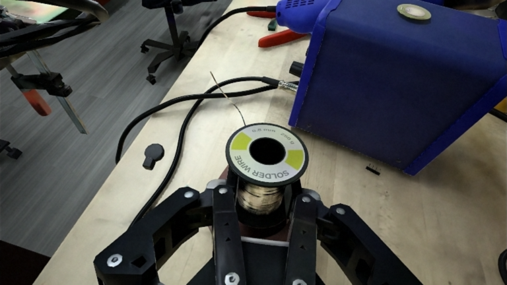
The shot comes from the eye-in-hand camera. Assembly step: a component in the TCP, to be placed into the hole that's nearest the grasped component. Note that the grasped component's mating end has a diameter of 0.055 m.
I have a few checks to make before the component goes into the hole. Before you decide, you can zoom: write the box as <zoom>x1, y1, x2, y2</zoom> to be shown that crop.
<zoom>160, 45, 400, 285</zoom>
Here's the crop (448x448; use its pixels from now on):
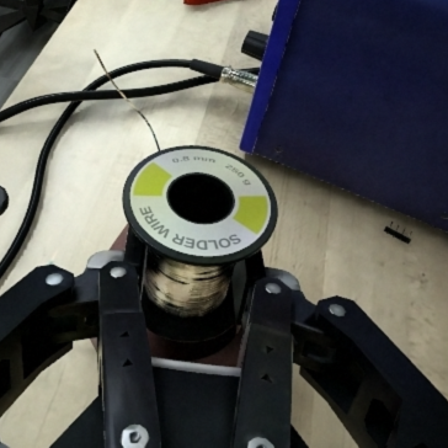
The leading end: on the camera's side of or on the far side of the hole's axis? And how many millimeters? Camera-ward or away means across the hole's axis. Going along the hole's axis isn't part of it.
far side, 3.5 mm
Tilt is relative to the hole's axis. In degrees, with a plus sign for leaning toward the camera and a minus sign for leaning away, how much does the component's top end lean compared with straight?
-7.7°
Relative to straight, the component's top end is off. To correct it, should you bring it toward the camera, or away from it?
toward
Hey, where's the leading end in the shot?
[185, 281]
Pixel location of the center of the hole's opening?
[182, 293]
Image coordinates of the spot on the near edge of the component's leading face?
[174, 341]
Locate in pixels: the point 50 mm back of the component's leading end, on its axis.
[199, 205]
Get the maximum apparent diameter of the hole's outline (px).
129 px
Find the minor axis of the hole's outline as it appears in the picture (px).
122 px
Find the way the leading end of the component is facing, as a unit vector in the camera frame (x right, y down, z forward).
[-0.09, 0.69, 0.72]
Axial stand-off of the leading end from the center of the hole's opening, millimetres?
4.8 mm
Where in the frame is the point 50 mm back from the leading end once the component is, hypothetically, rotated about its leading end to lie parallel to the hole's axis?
[196, 220]
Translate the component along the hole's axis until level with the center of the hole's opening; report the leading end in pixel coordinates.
[184, 286]
